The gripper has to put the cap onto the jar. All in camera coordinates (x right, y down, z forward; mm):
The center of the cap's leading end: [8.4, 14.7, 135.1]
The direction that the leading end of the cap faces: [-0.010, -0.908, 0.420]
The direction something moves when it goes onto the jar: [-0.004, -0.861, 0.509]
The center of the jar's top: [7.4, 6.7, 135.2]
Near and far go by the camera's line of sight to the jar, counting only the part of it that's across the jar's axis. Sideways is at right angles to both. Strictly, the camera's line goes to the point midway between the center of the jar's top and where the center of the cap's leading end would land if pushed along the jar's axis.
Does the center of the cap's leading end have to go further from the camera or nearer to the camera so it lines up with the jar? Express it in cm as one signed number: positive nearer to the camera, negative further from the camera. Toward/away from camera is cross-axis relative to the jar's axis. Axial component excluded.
0.41
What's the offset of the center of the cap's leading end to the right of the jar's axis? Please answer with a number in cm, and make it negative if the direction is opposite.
0.07
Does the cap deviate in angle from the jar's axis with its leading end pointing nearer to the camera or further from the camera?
nearer
